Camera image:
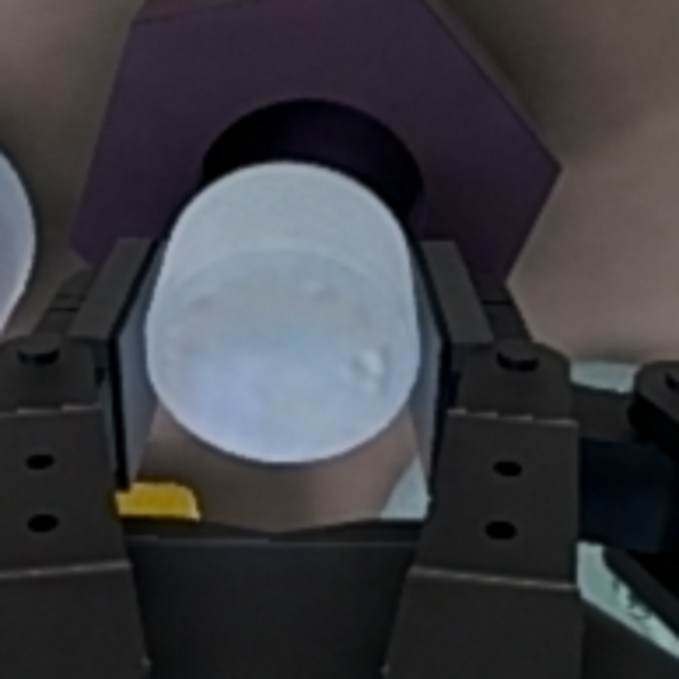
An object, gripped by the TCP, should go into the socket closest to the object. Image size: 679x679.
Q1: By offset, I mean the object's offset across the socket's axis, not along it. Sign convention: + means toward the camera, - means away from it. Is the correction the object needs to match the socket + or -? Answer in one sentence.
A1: The correction is +.
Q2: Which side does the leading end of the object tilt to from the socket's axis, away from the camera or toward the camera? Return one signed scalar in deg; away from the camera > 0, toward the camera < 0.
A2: -1
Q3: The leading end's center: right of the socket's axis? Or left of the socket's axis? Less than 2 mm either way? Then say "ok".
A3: Left
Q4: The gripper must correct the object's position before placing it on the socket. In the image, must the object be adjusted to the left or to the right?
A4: To the right
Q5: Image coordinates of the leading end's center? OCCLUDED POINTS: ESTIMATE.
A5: (288, 269)
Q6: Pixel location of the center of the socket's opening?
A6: (308, 210)
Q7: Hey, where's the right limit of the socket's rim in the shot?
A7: (427, 220)
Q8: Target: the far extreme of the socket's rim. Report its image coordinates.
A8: (299, 311)
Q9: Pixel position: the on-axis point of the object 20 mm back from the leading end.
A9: (282, 343)
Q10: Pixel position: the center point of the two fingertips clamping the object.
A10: (284, 314)
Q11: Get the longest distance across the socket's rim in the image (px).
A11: 235 px
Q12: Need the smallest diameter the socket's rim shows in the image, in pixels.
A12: 212 px
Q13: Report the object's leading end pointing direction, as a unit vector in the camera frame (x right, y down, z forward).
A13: [0.05, -0.43, 0.90]
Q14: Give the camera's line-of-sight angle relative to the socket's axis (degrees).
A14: 26 deg
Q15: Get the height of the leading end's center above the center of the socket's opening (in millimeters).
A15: 12 mm
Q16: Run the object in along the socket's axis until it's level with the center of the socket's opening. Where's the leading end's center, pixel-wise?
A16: (292, 233)
